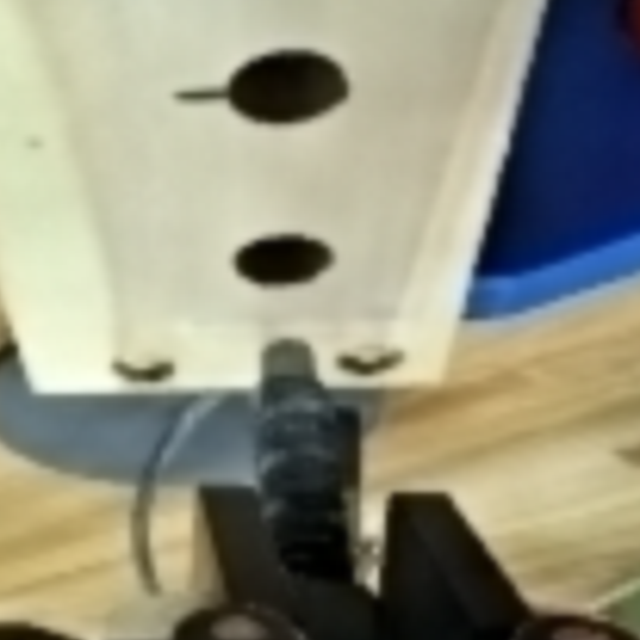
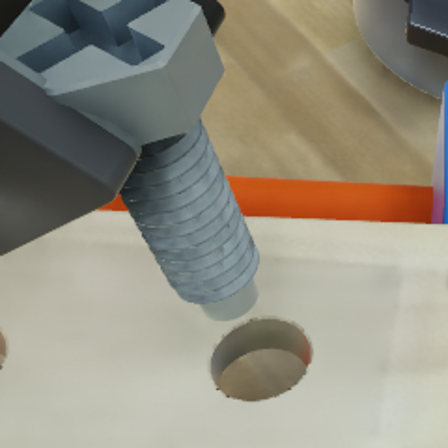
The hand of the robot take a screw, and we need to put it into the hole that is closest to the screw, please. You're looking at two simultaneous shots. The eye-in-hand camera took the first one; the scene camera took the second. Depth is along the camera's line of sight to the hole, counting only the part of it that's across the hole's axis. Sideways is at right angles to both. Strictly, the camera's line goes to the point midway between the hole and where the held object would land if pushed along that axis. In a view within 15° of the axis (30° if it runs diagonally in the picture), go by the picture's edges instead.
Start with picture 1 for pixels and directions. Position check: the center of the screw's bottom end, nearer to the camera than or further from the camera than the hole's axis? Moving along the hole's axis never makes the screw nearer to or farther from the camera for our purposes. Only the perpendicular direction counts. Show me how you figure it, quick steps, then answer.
Picture 1: leading end at [286, 354], hole at [282, 262]
Picture 2: leading end at [231, 300], hole at [261, 357]
Let g be the gap along the axis, d the offset away from picture 1's camera, and s the offset to the right in picture 1
s ≈ 0.1 mm
In picture 1 it looks 12.7 mm out along the axis: 0.86 g + 0.51 d = 12.7
In picture 2 it looks -3.4 mm across the axis (right is positive): 0.98 d + 0.17 s = -3.4
Solving: g = 16.8 mm, d = -3.5 mm
Answer: Nearer
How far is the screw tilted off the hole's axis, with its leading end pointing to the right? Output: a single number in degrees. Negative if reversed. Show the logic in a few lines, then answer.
Leading end at [286, 354]
30 mm back along its center line: [304, 537]
If it were straight, that would be at [292, 558]
The difference has a component of 12.2 px to the right
At about 8.02 px/mm, that's 12.2 / 8.02 = 1.5 mm
Its tail end leans asin(1.5 / 30) = 3° that way, so its leading end points to the left
Answer: -3
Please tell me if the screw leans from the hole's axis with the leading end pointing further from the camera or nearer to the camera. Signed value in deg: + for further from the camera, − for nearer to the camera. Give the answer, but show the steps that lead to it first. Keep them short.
If it were straight, the screw would be seen about 63° from end-on
It's seen about 51° from end-on
Its tail end leans 63 - 51 = 12° nearer to the camera, so its leading end points further from the camera
Answer: 12
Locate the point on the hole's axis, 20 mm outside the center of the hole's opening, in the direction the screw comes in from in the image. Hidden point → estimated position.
[286, 385]
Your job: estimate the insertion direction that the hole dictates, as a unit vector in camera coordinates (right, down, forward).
[0.05, -0.92, 0.40]
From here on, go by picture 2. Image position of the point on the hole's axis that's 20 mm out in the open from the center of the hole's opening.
[257, 289]
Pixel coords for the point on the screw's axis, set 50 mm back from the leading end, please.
[101, 38]
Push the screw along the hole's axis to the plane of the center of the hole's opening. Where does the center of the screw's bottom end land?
[236, 357]
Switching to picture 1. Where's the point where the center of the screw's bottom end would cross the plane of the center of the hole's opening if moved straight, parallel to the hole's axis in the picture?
[282, 249]
